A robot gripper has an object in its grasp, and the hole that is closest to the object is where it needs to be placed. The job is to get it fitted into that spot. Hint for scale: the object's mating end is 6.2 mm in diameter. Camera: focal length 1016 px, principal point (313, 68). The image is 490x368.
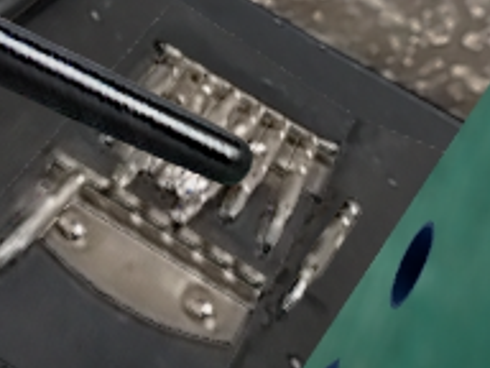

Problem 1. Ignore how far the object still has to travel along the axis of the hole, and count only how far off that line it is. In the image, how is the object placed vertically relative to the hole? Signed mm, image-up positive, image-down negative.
+1.7 mm
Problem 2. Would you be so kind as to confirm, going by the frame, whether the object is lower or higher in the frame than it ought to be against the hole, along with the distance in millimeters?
Higher, 1.7 mm
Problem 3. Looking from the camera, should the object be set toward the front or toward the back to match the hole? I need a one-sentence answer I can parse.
It should be set toward the back.
